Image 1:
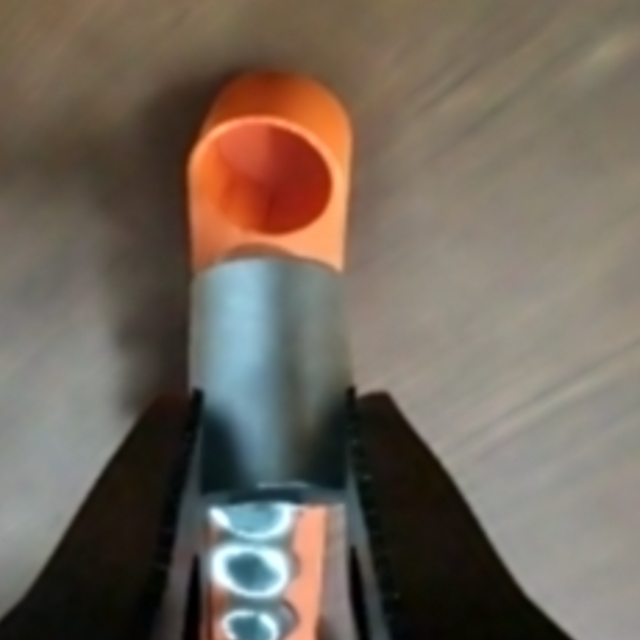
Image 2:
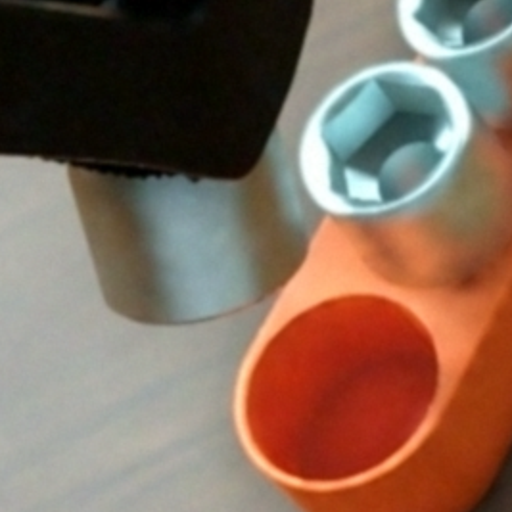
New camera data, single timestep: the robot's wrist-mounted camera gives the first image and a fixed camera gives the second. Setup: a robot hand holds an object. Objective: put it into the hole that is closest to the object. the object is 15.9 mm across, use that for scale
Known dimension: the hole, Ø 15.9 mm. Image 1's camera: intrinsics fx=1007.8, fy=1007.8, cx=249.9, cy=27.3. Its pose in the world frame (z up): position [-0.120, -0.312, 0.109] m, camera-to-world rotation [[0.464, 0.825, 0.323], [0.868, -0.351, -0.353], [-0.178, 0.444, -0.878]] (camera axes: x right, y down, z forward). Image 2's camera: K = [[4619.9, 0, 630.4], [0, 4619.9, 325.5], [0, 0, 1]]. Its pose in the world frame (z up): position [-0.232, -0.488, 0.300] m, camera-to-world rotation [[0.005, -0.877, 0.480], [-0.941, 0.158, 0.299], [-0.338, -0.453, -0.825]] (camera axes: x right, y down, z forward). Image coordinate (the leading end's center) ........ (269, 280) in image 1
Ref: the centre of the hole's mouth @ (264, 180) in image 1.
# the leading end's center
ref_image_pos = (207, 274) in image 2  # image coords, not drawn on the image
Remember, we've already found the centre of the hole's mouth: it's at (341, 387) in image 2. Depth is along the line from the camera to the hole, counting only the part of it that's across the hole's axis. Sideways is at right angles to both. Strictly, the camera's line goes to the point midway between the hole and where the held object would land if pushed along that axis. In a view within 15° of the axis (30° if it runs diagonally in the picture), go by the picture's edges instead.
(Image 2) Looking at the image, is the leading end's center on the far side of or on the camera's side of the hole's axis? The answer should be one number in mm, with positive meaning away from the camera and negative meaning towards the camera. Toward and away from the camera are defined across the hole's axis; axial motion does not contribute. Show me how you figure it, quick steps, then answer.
Image 2: leading end at (207, 274), hole at (341, 387)
Image 1: leading end at (269, 280), hole at (264, 180)
Let g be the gap along the axis, d the offset away from image 2's camera, and s the offset to the right in image 2
s ≈ -1.9 mm
In image 2 it looks 12.8 mm out along the axis: 0.59 g + 0.81 d = 12.8
In image 1 it looks 3.2 mm across the axis (right is positive): 0.98 d - 0.19 s = 3.2
Solving: g = 17.7 mm, d = 2.9 mm
=> 2.9
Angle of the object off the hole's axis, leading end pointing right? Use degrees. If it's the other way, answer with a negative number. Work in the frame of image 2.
-23
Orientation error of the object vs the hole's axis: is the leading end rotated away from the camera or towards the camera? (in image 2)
Towards
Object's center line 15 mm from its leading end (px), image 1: (274, 435)
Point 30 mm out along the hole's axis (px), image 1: (210, 368)
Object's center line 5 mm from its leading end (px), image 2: (191, 216)
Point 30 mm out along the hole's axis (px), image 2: (178, 202)
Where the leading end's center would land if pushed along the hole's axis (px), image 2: (302, 380)
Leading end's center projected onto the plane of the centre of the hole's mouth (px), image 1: (293, 179)
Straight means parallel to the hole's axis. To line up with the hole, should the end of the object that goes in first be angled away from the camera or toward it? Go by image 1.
away
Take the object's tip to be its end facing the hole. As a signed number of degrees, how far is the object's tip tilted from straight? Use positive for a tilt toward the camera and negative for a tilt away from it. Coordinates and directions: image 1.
+29°
